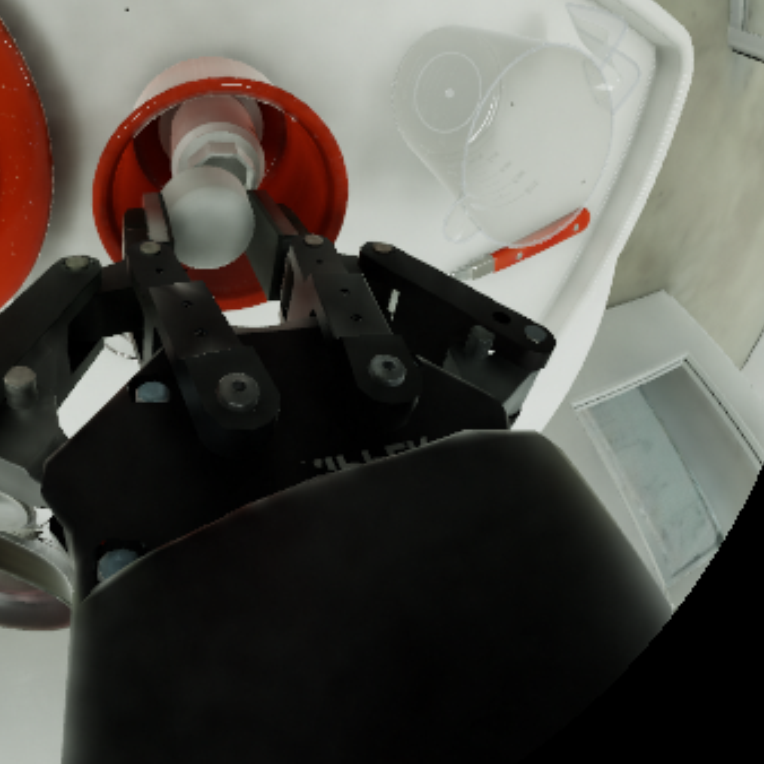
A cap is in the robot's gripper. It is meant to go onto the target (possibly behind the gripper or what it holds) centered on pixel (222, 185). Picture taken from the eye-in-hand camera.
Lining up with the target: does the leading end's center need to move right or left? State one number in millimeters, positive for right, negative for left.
8.1
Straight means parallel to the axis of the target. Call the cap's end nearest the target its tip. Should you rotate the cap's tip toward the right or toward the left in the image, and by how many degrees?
Toward the right, 8°
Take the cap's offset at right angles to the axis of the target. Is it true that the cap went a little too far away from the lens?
Yes
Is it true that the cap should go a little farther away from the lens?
No
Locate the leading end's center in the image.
(202, 210)
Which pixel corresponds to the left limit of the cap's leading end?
(156, 219)
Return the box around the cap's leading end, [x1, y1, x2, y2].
[155, 165, 247, 250]
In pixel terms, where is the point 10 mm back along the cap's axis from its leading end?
(207, 223)
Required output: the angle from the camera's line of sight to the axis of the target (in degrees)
25 degrees
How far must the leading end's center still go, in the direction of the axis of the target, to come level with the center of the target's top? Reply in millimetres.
14.1 mm
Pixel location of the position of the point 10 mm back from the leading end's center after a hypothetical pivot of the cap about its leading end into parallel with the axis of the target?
(203, 224)
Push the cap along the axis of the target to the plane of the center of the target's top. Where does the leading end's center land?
(201, 192)
